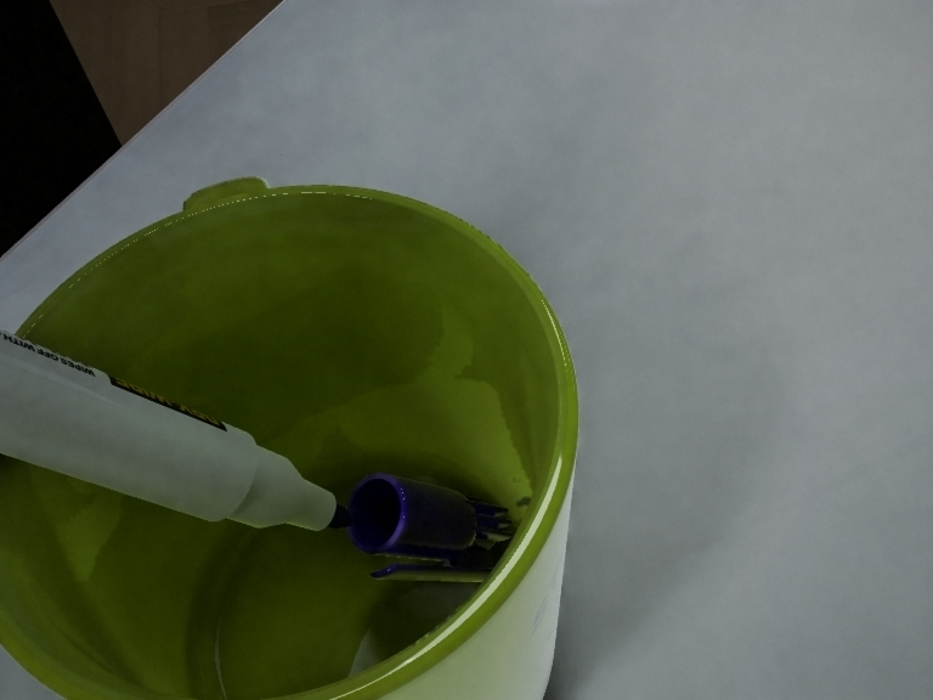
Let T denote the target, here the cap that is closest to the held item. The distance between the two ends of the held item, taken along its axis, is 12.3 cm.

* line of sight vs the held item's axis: 48.7°
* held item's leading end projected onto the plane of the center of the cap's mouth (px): [380, 526]

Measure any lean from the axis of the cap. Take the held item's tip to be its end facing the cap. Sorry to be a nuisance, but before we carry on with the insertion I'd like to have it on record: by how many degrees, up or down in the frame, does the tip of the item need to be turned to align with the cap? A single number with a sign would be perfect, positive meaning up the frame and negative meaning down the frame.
+8.6°

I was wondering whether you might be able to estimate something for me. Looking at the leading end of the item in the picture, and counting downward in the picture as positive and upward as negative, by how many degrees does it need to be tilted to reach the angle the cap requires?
-8.6°
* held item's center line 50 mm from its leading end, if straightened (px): [103, 484]
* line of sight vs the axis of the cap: 42.4°
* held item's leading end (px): [351, 521]

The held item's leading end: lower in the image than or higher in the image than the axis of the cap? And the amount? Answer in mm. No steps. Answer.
lower, 2.3 mm

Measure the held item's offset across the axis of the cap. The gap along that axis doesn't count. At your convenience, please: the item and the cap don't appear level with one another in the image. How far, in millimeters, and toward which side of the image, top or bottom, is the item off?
Toward the bottom, 2.3 mm
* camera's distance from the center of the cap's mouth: 16.8 cm
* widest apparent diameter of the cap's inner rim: 70 px
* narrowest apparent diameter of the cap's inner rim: 51 px
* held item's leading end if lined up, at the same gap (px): [345, 508]
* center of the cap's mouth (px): [374, 512]
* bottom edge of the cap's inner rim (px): [368, 547]
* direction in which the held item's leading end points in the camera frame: [0.61, 0.40, 0.68]

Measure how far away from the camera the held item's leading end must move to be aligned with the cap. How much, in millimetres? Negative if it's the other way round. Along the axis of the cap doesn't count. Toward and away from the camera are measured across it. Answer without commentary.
2.1

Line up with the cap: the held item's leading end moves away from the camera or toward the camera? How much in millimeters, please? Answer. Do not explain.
away, 2.1 mm

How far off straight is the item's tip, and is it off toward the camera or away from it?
4.4°, toward the camera

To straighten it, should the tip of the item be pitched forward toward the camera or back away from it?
The tip should be pitched back away from the camera.
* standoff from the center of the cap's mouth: 7.9 mm
